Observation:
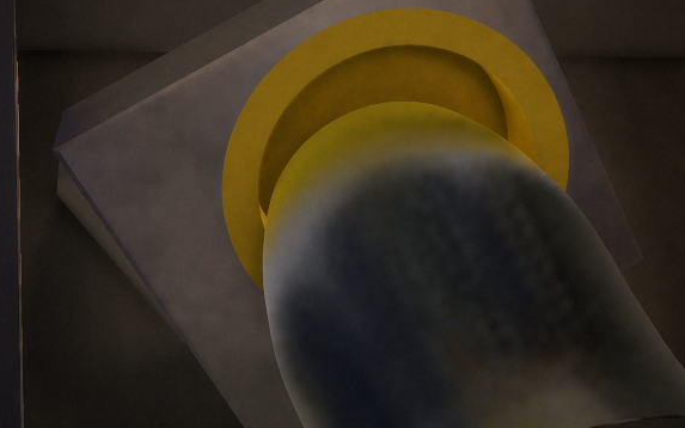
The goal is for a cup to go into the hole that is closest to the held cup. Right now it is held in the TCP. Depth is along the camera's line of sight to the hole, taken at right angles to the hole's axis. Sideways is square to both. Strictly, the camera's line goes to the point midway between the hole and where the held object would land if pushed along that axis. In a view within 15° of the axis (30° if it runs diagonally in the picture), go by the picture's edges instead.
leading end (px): x=395, y=225
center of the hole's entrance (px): x=400, y=183
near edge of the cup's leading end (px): x=332, y=119
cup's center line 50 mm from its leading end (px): x=437, y=303
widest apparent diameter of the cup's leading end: 259 px
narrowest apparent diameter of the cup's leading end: 232 px
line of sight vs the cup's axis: 27°
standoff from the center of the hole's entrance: 1.9 mm
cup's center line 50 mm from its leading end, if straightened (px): x=439, y=304
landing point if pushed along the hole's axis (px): x=393, y=222
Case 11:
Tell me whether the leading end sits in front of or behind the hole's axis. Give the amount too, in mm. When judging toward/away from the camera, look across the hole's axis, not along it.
behind, 10.1 mm
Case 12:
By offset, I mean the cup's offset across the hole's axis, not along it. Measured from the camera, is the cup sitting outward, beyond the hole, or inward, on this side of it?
Outward
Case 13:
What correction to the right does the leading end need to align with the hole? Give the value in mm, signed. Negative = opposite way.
+7.6
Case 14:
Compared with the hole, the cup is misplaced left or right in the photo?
Left
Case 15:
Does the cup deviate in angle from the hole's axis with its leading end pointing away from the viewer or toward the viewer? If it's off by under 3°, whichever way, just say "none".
none
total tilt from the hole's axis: 1°
